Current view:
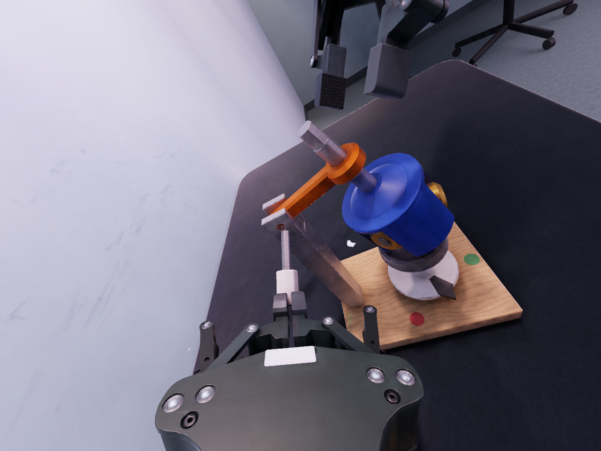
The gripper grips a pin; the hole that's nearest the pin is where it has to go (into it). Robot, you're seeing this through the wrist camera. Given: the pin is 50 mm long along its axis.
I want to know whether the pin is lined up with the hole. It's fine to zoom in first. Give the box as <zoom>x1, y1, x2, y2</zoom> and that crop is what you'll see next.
<zoom>220, 190, 320, 290</zoom>
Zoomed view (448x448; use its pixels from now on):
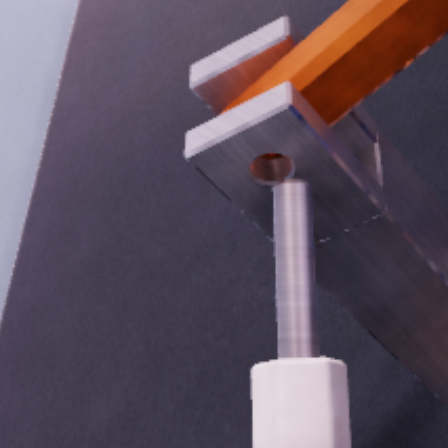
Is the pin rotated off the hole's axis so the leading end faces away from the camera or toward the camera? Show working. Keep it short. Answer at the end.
If it were straight, the pin would be seen about 47° from end-on
It's seen about 73° from end-on
Its rear end leans 73 - 47 = 26° away from the camera, so its leading end points toward the camera
Answer: toward
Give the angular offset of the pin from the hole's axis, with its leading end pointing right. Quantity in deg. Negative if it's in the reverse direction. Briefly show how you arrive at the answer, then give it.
Leading end at (292, 182)
30 mm back along its center line: (299, 376)
If it were straight, that would be at (295, 341)
The difference has a component of 4.1 px right
At about 7.04 px/mm, that's 4.1 / 7.04 = 0.6 mm
Its rear end leans asin(0.6 / 30) = 1° that way, so its leading end points left
Answer: -1
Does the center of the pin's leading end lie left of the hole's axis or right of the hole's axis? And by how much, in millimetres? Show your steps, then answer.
Leading end at (292, 182), hole at (271, 168)
Gap along the axis ≈ 3.0 mm
Pushed straight in, it lands at (291, 168)
Its miss has a component of 19.9 px right
Scale that way ≈ 6.32 px/mm
Offset = 19.9 / 6.32 = 3.1 mm
Answer: 3.1 mm right
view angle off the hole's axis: 46°
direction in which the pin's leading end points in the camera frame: [-0.06, -0.95, 0.30]
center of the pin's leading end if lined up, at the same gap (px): (271, 182)
